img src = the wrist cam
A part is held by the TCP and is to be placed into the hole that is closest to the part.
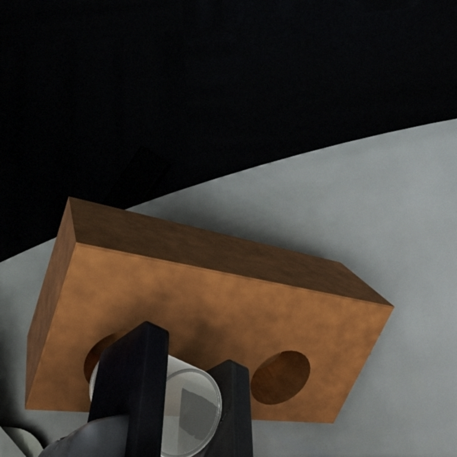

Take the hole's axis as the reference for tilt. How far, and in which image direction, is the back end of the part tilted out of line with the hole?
20° to the right
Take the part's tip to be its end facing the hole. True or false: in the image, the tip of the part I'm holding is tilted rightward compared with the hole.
False
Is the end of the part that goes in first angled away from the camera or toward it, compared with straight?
away
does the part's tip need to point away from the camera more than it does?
no
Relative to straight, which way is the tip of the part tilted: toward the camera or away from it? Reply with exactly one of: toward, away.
away
